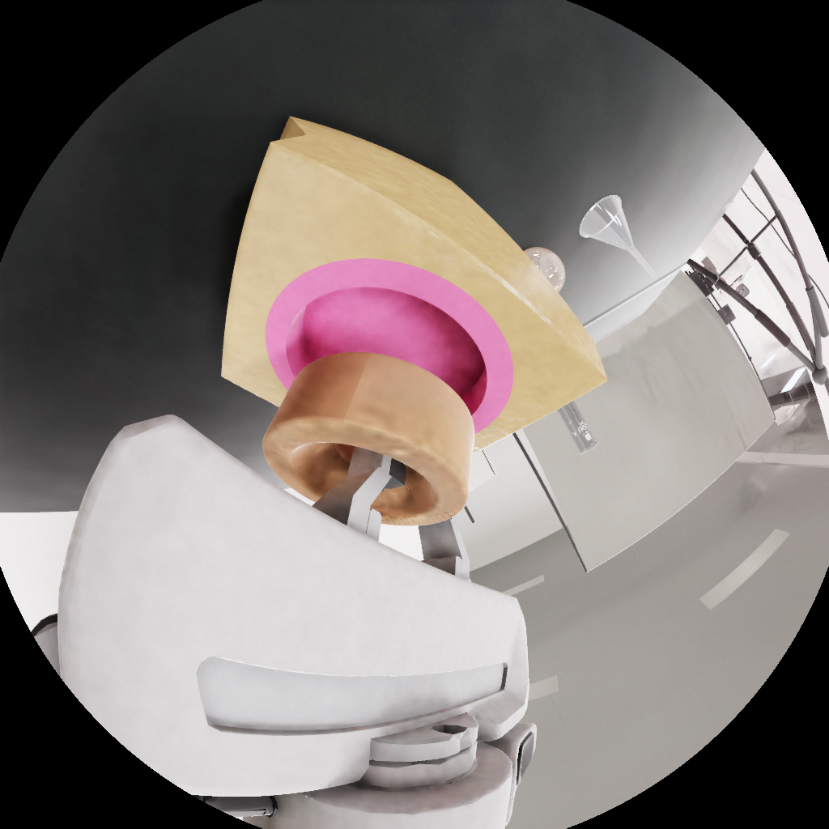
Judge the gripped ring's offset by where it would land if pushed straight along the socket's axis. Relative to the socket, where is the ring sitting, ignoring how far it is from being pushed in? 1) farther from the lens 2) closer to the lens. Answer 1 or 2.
1
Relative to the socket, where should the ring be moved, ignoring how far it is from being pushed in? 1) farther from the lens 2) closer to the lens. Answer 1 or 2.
2
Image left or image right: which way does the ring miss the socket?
Image right
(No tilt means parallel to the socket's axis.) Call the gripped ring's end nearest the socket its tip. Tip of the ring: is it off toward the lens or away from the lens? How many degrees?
Away from the lens, 2.9°
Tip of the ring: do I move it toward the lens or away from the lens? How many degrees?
Toward the lens, 2.9°
